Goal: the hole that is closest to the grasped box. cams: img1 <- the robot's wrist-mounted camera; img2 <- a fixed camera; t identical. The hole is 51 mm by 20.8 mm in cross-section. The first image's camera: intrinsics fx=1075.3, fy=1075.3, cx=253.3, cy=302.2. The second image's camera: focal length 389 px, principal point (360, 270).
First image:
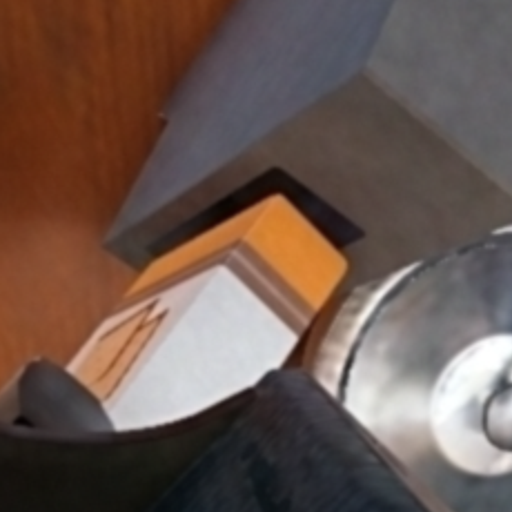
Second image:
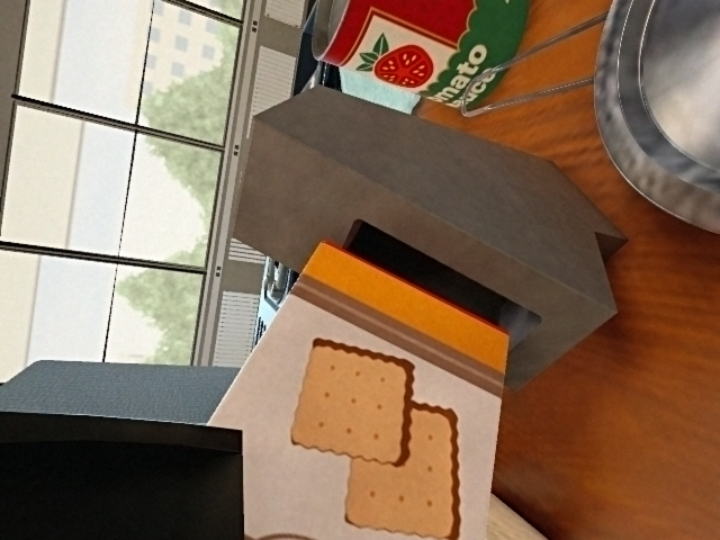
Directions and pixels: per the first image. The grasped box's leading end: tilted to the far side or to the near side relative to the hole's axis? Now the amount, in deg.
far side, 1.4 degrees

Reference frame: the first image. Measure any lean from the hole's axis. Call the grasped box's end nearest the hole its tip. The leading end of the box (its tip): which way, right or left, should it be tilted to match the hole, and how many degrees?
Left, 10.6°

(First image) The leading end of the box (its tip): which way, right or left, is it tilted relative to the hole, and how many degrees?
Right, 10.6°

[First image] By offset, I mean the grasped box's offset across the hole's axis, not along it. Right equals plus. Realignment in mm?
-1.2 mm

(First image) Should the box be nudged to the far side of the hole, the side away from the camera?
Yes

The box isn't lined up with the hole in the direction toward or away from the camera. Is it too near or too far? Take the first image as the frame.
Too near
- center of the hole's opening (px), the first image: (245, 242)
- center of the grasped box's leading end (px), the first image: (245, 259)
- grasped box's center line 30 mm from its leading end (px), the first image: (151, 383)
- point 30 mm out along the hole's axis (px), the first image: (183, 377)
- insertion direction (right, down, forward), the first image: [0.36, -0.81, 0.46]
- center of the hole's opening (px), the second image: (429, 295)
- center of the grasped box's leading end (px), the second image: (403, 302)
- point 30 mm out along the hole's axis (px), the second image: (402, 388)
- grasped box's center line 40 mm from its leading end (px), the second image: (343, 469)
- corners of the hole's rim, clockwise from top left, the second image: (356, 216), (545, 318), (494, 364), (329, 275)
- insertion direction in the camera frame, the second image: [0.32, -0.56, 0.77]
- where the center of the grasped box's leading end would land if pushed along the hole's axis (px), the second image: (409, 286)
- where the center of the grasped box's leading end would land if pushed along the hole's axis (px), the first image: (258, 231)
